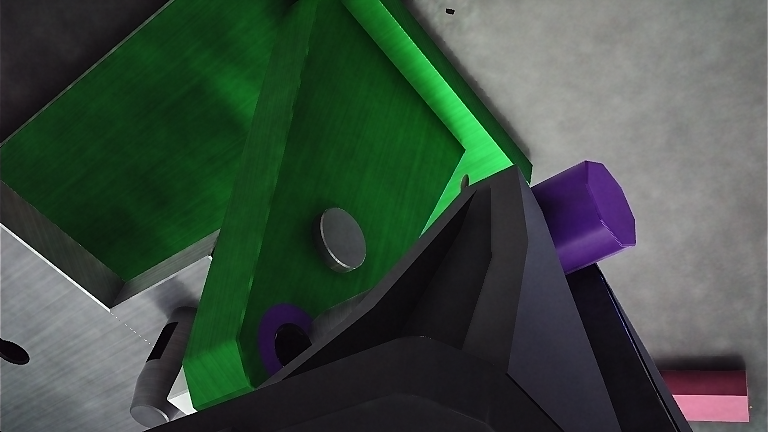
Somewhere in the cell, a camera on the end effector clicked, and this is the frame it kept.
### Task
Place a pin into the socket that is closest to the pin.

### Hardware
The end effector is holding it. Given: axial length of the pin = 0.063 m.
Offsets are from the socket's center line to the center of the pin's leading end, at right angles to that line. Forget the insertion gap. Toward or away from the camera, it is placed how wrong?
Too far away from the camera
